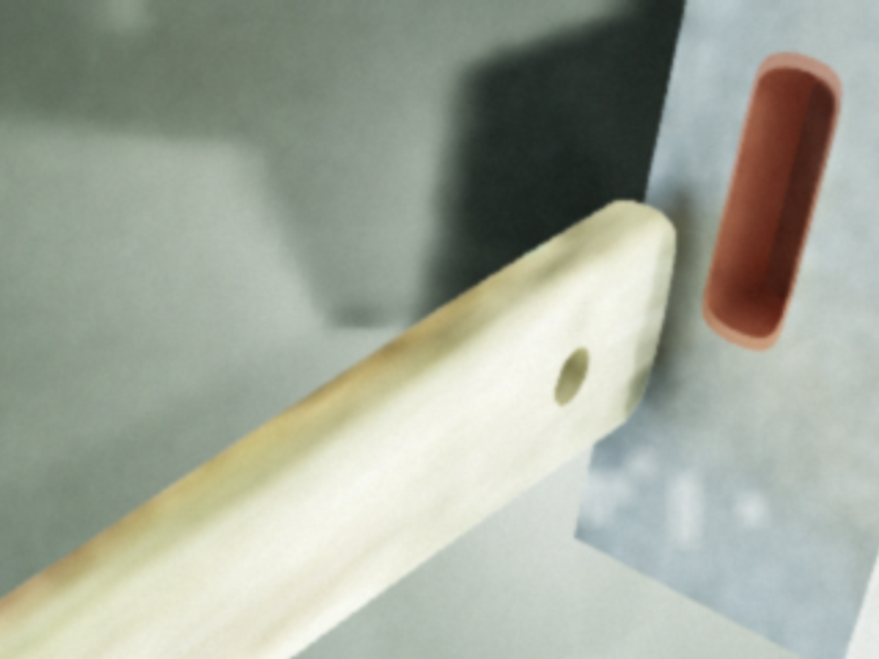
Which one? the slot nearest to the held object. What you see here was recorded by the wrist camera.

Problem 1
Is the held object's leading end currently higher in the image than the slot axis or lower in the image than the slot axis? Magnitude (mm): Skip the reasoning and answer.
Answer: lower, 4.2 mm

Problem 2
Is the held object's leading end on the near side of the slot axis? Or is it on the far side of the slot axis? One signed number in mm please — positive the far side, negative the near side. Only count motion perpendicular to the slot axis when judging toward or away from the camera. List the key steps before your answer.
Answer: Leading end at [640, 300], slot at [768, 206]
Gap along the axis ≈ 2.0 mm
Pushed straight in, it lands at [651, 295]
Its miss has a component of 140.0 px to the far side
Scale that way ≈ 8.05 px/mm
Offset = 140.0 / 8.05 = 17.4 mm
Answer: +17.4

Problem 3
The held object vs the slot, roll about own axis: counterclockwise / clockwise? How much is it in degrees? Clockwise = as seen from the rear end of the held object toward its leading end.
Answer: clockwise, 1°

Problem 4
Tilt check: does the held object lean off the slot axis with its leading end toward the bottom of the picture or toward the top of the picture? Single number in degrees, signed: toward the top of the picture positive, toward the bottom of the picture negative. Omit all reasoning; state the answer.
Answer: +8

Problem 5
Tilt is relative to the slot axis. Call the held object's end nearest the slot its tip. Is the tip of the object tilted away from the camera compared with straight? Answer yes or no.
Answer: yes

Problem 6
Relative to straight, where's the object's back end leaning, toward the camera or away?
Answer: It's leaning toward the camera.

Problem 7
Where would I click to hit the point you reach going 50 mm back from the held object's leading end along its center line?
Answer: [383, 487]
